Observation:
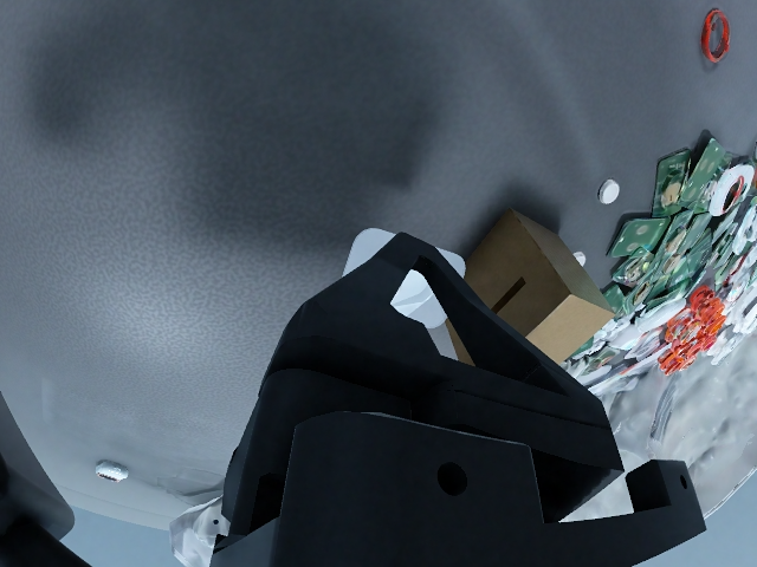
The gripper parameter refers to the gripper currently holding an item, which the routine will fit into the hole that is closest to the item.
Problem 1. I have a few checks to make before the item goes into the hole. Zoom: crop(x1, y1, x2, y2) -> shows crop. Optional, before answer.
crop(280, 180, 540, 440)
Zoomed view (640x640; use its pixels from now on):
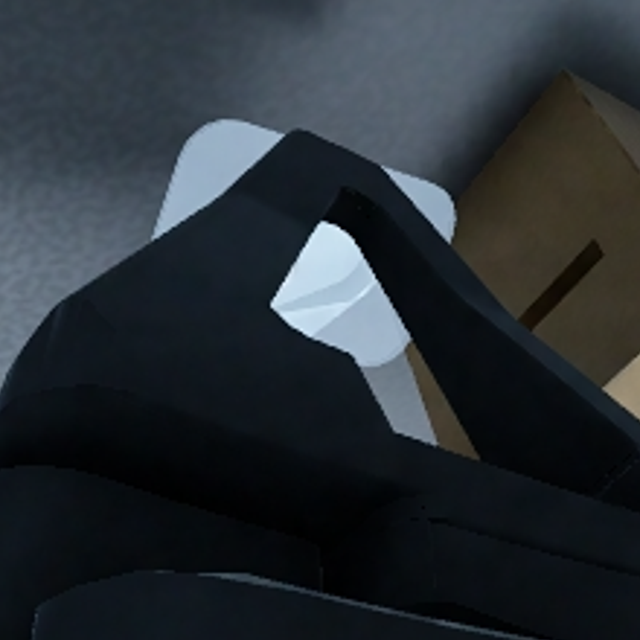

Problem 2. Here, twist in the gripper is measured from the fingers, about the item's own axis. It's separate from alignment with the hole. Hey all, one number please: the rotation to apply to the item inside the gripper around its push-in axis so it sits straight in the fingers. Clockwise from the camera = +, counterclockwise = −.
27°

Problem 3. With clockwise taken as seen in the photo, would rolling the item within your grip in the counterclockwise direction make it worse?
Yes

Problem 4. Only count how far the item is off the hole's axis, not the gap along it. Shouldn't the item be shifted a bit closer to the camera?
Yes

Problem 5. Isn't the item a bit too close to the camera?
No

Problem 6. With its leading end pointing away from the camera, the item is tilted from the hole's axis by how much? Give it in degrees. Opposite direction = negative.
0

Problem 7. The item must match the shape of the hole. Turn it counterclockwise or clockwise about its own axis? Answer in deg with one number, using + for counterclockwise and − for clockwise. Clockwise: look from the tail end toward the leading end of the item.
-26

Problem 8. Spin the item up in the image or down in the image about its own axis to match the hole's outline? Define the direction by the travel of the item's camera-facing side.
down

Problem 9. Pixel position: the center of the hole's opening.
(533, 315)

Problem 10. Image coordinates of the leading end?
(430, 284)

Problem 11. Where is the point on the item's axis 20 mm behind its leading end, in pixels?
(327, 258)

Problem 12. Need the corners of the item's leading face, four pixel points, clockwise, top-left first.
(456, 210), (461, 212), (404, 356), (399, 353)

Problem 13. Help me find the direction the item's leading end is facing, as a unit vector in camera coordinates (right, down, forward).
[0.88, 0.21, 0.43]

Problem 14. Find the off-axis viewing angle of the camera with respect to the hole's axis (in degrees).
45

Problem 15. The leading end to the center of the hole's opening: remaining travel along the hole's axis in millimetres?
16.9 mm

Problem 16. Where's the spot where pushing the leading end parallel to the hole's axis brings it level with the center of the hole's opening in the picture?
(503, 306)

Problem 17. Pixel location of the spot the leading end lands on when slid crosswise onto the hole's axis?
(459, 293)

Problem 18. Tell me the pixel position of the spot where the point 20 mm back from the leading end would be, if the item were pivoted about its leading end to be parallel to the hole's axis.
(328, 254)
